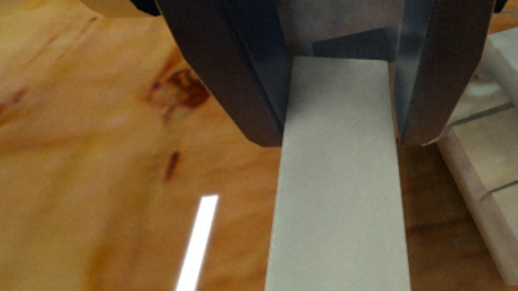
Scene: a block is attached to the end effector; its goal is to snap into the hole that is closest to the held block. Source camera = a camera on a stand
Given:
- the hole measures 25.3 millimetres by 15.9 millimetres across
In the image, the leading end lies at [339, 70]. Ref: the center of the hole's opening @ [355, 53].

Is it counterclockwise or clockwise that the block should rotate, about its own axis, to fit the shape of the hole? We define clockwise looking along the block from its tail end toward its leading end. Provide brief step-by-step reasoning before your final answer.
Across its leading end, its midline runs from [294, 69] to [381, 72]
Matched to the hole, that would run from [296, 73] to [382, 68]
So it's rolled about 11° clockwise
Answer: Counterclockwise
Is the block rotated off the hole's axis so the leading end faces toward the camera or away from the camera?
Toward
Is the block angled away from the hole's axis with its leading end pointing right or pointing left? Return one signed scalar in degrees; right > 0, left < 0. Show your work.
Leading end at [339, 70]
30 mm back along its center line: [338, 193]
If it were straight, that would be at [367, 183]
The difference has a component of 33.4 px left
At about 4.87 px/mm, that's 33.4 / 4.87 = 6.9 mm
Its tail end leans asin(6.9 / 30) = 13° that way, so its leading end points right
Answer: 13
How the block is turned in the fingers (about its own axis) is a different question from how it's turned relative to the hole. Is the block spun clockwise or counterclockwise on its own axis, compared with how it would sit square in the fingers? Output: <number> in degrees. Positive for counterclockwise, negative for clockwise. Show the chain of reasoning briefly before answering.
Across its leading end, its midline runs from [294, 69] to [381, 72]
Square in the fingers, that would run from [295, 72] to [382, 69]
So it's rolled about 10° clockwise
Answer: -10
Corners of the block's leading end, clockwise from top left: [293, 54], [388, 59], [376, 83], [296, 81]
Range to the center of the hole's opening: 7.5 cm
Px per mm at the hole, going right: 3.5
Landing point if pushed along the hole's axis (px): [336, 59]
